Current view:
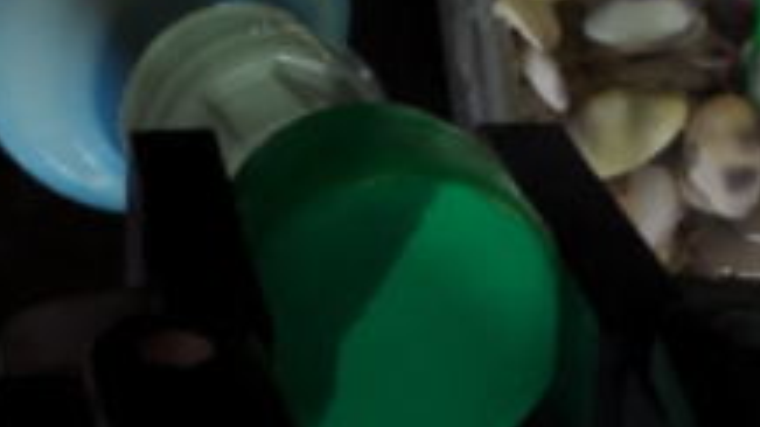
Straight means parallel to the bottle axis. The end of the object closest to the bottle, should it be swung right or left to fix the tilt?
It should be swung left.

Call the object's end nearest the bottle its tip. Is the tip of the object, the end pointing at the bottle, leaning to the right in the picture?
Yes

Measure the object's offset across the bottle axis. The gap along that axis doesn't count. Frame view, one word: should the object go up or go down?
down

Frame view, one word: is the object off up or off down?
up

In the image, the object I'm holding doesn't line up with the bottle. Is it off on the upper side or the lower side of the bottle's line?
upper

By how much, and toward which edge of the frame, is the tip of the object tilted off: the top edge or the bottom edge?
2° toward the bottom edge
